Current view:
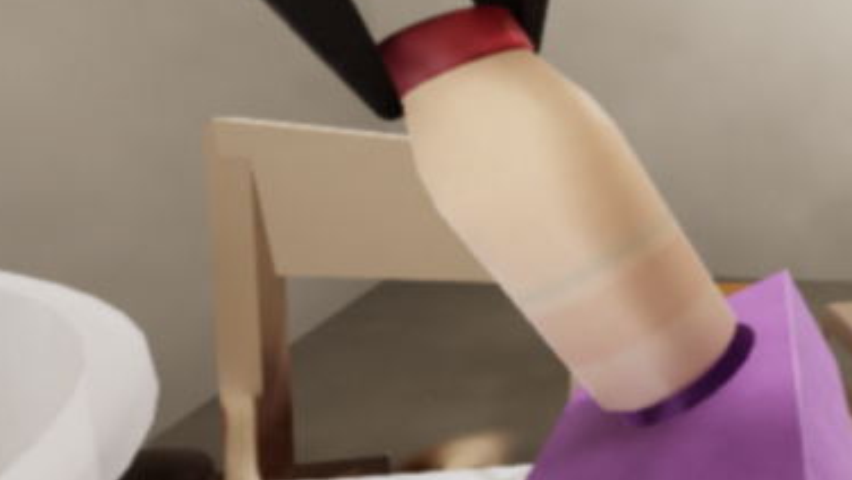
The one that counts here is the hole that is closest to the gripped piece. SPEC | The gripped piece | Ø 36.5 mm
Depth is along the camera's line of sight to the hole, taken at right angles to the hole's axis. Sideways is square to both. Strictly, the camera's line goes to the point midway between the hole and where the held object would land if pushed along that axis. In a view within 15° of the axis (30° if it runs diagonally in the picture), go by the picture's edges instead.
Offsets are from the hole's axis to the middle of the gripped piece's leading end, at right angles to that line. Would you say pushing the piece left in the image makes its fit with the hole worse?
Yes

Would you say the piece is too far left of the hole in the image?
Yes

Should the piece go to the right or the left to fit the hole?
It should go to the right.
